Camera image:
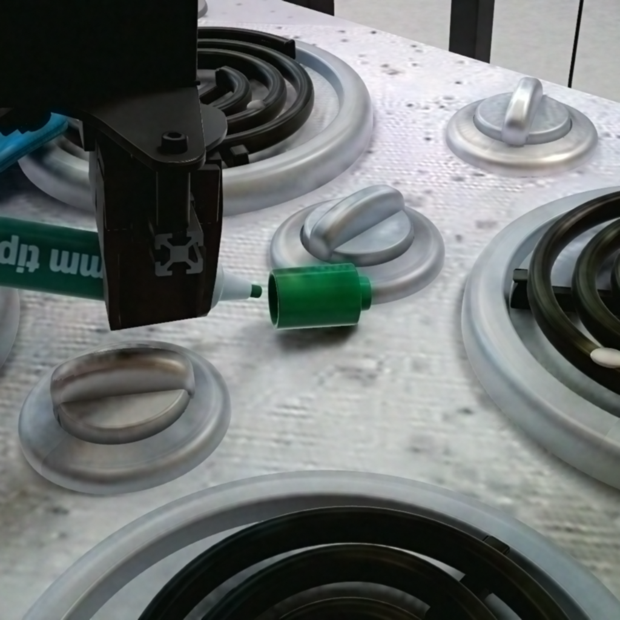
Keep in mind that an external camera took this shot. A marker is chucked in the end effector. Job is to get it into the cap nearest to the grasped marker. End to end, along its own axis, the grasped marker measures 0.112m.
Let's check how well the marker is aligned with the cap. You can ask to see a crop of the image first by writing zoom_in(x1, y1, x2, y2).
zoom_in(200, 230, 330, 360)
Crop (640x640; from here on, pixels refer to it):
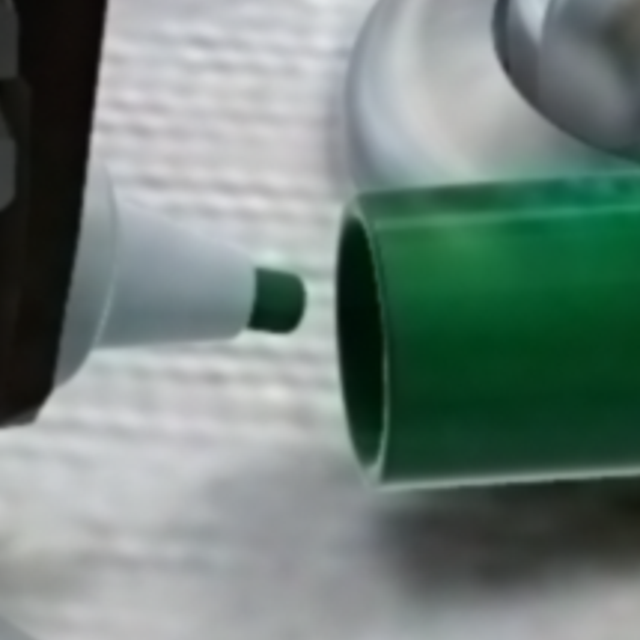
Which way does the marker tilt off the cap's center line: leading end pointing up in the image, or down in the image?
down
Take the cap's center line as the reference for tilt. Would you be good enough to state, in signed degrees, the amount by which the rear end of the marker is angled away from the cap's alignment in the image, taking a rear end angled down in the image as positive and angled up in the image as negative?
-12°
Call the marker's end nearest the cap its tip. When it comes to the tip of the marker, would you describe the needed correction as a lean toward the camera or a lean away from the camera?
Toward
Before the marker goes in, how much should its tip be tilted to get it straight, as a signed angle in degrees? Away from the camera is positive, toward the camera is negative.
-13°
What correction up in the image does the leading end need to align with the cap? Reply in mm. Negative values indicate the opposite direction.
-2.3
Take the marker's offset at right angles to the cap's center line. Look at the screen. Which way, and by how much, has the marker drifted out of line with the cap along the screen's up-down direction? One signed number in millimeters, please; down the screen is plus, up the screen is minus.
-2.3 mm
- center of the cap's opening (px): (360, 341)
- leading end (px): (297, 305)
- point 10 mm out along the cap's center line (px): (185, 353)
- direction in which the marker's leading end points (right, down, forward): [0.90, 0.14, 0.42]
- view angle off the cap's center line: 80°
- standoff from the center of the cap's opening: 3.2 mm
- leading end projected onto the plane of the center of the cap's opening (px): (354, 301)
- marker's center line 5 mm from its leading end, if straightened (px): (210, 311)
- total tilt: 18°
